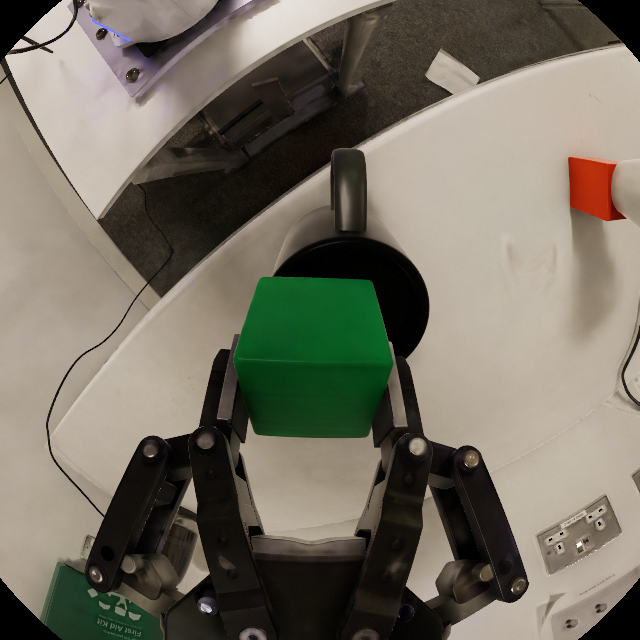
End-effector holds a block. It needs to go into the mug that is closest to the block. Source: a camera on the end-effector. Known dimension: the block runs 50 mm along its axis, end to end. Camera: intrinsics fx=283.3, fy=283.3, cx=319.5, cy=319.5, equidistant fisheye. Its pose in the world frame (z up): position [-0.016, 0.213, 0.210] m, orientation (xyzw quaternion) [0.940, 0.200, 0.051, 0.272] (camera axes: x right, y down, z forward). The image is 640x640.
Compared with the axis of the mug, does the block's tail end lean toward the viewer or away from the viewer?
Away
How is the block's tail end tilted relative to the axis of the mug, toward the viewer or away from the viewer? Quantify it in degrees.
7.0° away
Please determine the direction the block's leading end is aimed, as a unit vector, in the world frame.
[-0.06, 0.11, -0.99]
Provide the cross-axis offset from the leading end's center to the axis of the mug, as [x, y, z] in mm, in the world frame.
[16.5, 3.2, 0.0]
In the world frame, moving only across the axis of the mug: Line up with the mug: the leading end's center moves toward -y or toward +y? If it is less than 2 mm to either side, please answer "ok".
+y
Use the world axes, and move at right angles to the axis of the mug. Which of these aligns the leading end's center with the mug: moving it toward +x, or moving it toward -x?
+x
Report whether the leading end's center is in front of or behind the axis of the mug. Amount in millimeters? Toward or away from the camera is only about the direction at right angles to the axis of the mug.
5 mm in front
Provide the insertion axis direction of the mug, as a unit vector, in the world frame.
[0.00, 0.00, -1.00]
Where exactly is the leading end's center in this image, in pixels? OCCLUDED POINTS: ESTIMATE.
(314, 320)
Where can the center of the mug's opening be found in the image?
(347, 323)
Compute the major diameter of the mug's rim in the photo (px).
153
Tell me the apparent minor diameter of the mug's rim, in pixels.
130
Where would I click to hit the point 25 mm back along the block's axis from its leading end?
(313, 358)
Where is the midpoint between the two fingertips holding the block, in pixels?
(314, 345)
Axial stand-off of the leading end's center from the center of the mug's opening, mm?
4 mm
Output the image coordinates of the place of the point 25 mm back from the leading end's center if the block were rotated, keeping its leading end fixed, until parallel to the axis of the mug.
(313, 353)
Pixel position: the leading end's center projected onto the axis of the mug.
(348, 327)
